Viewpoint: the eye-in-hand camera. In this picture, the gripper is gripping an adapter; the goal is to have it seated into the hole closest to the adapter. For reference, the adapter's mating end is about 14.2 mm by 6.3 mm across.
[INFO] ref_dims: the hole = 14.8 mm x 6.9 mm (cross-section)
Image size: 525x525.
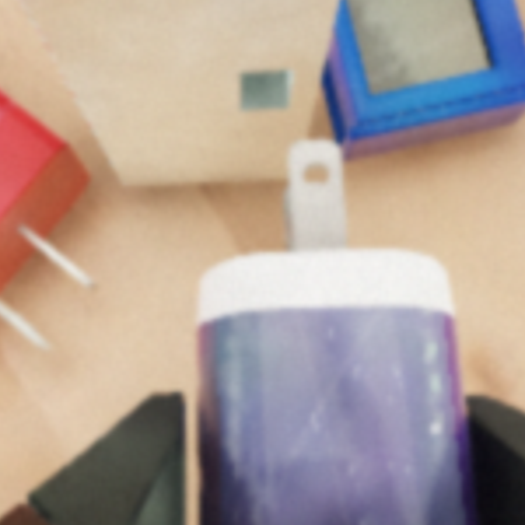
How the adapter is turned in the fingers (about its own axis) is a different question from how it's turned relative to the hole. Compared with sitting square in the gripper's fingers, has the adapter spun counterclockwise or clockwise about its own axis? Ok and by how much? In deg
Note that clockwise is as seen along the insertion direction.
0°
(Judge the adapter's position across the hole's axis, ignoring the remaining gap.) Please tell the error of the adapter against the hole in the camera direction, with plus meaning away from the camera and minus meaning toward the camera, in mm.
-2.0 mm
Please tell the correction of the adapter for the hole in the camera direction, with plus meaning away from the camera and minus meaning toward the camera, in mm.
+2.0 mm
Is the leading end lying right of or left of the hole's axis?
Right
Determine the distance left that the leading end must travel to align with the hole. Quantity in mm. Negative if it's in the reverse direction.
+5.4
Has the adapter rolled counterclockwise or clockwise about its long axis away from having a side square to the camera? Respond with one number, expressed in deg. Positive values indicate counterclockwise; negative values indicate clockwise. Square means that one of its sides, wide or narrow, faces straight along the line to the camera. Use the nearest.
-6
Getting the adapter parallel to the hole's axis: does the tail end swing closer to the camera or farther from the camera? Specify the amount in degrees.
Farther, 10°
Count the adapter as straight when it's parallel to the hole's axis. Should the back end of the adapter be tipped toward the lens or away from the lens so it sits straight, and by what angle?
Away from the lens, 10°
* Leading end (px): [309, 164]
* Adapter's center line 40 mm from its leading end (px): [327, 479]
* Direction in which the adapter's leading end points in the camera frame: [-0.01, -0.95, 0.30]
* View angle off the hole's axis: 70°
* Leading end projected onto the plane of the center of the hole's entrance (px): [305, 83]
